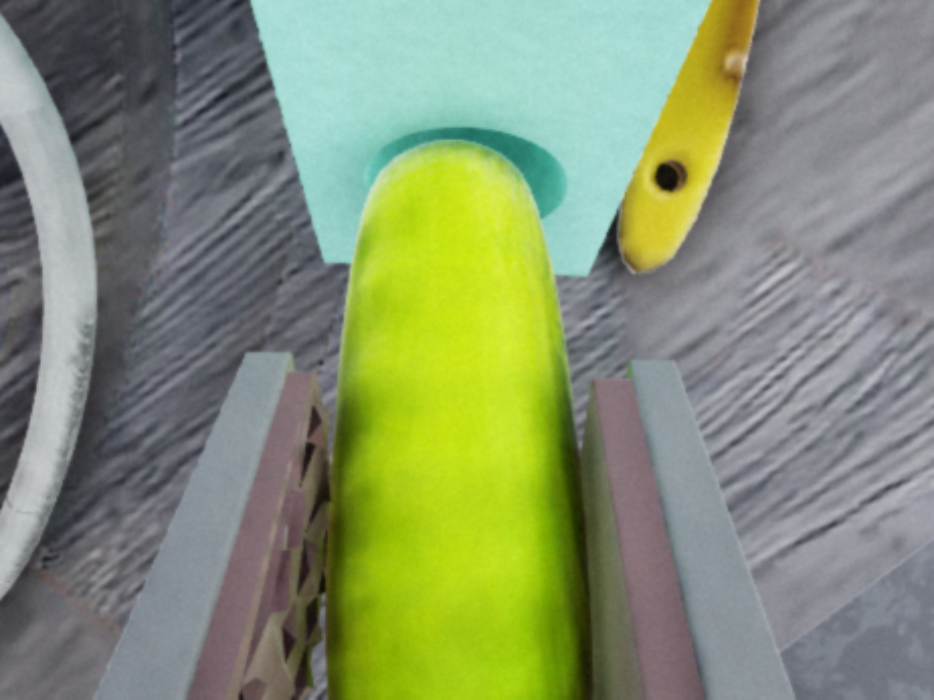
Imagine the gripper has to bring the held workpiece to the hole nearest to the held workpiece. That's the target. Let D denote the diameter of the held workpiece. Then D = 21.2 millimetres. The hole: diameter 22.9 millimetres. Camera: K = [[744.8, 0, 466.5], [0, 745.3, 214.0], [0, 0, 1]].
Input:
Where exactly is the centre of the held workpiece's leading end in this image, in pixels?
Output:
(449, 164)

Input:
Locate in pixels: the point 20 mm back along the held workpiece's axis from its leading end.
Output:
(453, 345)

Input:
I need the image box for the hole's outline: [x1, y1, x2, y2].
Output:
[365, 127, 567, 234]

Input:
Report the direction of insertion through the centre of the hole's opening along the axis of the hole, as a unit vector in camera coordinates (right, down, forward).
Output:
[0.04, -0.87, 0.49]

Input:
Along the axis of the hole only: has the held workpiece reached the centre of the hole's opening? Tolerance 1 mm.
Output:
Yes

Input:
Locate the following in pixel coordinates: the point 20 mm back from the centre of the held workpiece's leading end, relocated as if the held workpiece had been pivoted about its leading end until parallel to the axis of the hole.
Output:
(438, 344)

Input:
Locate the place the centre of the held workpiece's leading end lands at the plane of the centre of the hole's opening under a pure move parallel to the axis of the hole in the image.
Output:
(449, 157)

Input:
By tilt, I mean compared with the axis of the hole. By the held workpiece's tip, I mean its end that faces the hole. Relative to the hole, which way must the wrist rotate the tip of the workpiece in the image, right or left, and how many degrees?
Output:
Right, 4 degrees

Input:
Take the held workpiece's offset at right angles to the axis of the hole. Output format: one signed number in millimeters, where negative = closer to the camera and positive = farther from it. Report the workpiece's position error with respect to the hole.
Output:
-6

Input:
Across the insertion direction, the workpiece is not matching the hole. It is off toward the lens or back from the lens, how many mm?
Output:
Toward the lens, 6 mm.
